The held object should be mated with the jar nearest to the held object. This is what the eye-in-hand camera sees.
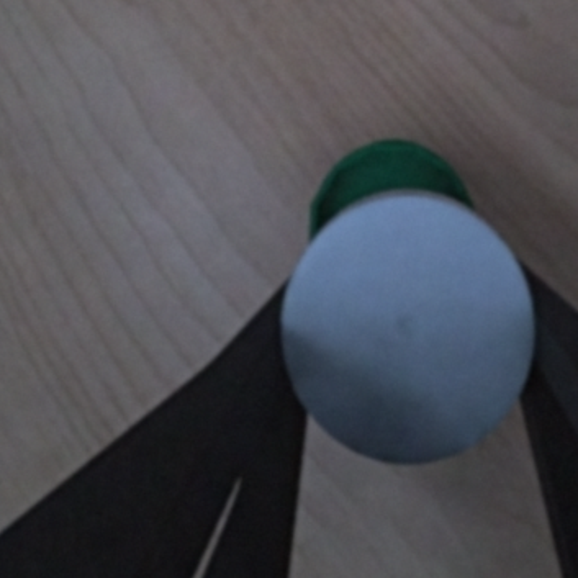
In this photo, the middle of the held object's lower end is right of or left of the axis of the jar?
right
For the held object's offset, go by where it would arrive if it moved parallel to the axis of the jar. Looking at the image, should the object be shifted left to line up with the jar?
Yes
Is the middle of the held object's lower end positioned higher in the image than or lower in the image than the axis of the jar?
lower
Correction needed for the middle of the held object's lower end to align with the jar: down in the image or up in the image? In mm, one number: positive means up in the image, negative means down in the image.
12
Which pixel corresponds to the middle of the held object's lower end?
x=407, y=308
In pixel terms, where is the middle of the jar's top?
x=391, y=228
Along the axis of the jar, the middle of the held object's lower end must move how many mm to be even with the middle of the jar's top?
Unclear from nearly end-on: probably 11 to 23 mm. A look from the side would help.
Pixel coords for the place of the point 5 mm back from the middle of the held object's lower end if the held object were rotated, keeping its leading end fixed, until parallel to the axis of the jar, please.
x=407, y=317
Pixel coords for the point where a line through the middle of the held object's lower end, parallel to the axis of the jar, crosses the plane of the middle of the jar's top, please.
x=405, y=288
